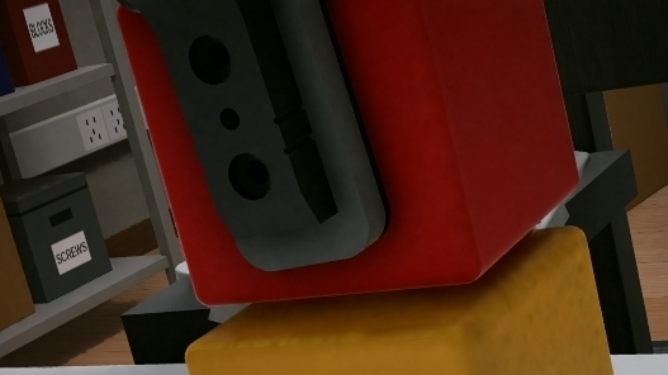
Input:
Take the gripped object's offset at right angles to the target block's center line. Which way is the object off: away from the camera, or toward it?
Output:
away

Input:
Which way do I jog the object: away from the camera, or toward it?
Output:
toward

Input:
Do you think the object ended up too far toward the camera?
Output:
No

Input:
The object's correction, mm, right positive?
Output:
-3 mm

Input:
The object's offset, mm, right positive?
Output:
3 mm

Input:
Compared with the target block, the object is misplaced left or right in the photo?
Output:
Right
